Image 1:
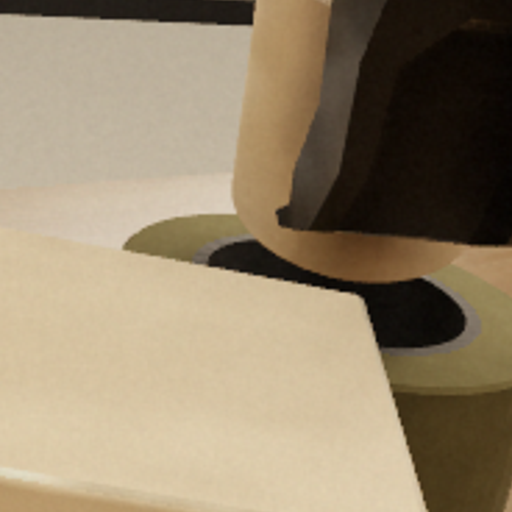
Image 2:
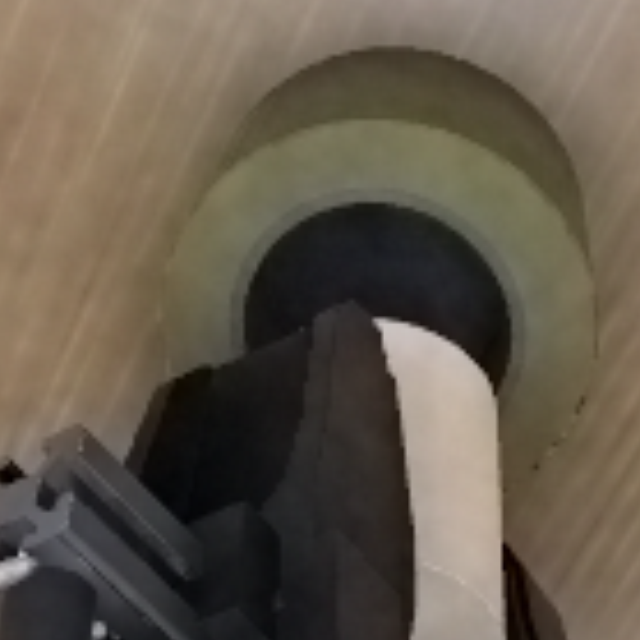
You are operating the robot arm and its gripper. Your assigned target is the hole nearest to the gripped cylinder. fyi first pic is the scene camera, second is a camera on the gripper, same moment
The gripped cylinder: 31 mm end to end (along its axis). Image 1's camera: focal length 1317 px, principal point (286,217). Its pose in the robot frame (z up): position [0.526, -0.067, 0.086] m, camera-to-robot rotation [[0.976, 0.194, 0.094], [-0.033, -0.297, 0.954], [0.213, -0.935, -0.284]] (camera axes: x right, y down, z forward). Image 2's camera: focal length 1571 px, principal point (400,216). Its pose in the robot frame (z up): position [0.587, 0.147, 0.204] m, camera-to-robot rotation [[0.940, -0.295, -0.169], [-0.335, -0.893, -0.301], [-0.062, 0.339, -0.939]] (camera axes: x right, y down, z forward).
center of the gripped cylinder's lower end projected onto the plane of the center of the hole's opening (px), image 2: (379,365)
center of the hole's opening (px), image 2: (376,333)
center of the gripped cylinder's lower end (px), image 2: (371,411)
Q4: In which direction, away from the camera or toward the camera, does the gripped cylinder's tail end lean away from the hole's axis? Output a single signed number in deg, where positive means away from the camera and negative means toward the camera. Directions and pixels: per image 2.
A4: 19
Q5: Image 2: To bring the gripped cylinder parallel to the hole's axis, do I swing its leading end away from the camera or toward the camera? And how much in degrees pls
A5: away, 19°
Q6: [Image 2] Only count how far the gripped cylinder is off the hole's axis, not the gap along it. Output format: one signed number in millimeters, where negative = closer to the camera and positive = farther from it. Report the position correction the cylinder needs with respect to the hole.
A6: -4.0
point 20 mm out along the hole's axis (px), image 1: (375,129)
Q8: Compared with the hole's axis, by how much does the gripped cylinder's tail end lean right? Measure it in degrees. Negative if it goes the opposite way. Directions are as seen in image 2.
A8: 5
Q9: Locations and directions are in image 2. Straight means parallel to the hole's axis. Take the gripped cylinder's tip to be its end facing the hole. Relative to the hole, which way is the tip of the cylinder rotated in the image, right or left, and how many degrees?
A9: Left, 5 degrees
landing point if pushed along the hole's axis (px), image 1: (329,299)
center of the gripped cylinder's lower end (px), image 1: (353,202)
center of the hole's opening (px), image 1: (336,289)
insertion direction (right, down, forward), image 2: [0.06, -0.34, 0.94]
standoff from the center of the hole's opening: 12.0 mm
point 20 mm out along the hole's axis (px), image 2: (362,410)
